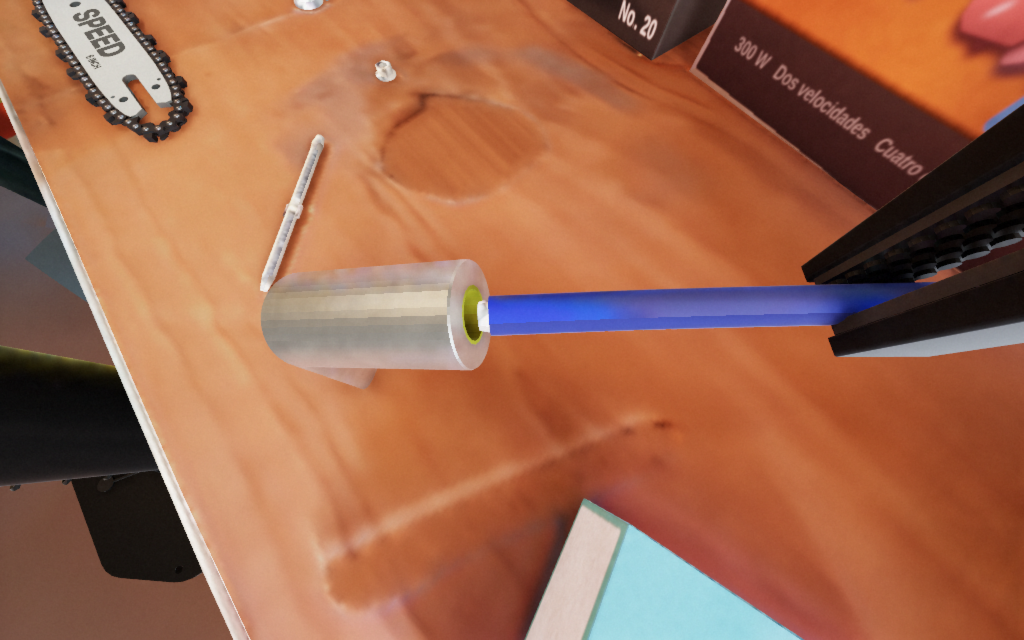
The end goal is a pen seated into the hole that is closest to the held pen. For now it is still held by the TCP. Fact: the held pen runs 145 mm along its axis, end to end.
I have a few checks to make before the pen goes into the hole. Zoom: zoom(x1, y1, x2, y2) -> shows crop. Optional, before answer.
zoom(360, 220, 610, 470)
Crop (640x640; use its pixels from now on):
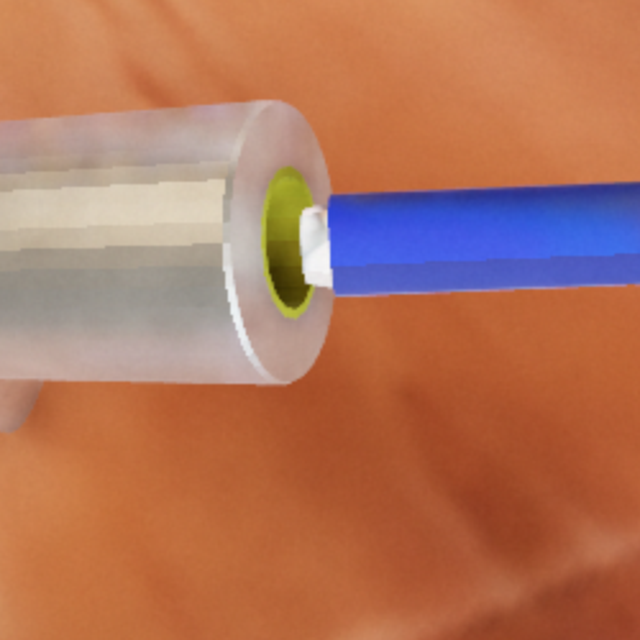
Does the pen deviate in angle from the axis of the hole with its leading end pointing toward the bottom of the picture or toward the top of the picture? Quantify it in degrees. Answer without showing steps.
0 degrees
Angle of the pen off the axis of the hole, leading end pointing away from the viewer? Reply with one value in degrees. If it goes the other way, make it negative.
-14
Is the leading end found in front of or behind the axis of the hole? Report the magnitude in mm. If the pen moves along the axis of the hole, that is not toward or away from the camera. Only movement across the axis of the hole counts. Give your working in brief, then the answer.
Leading end at [304, 246], hole at [292, 242]
Gap along the axis ≈ 3.4 mm
Pushed straight in, it lands at [270, 247]
Its miss has a component of 22.3 px toward the viewer
Scale that way ≈ 4.06 px/mm
Offset = 22.3 / 4.06 = 5.5 mm
So: in front, 5.5 mm
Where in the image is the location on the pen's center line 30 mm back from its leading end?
[634, 235]
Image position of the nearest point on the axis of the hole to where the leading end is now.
[324, 241]
